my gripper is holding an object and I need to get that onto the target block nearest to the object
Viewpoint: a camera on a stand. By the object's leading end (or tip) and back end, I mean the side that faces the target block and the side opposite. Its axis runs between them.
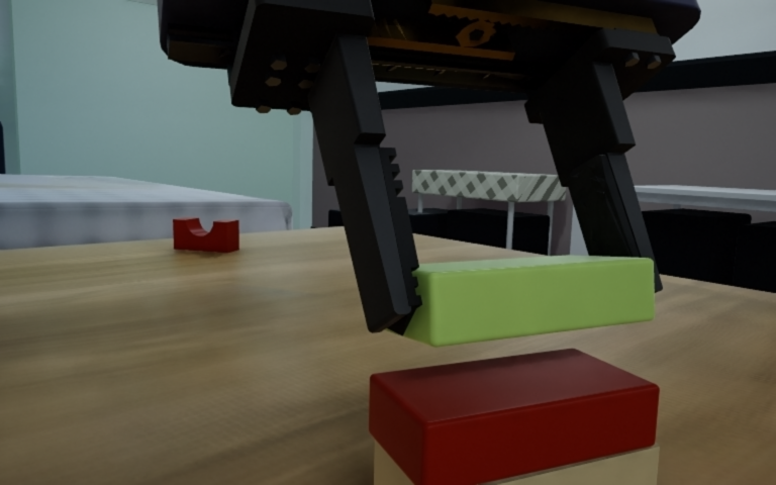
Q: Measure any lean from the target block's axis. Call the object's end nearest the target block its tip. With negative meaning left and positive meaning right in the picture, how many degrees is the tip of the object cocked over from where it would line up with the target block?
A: 5°

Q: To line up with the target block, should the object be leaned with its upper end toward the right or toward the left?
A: Its upper end should be leaned toward the right.

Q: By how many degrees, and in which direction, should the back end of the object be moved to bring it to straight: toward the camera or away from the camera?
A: 6°, toward the camera

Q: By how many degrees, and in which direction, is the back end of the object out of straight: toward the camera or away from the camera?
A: 6°, away from the camera

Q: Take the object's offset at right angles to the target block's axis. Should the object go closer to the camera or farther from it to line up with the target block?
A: Closer

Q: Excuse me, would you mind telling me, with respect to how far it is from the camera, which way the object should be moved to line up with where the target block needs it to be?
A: Nearer the camera
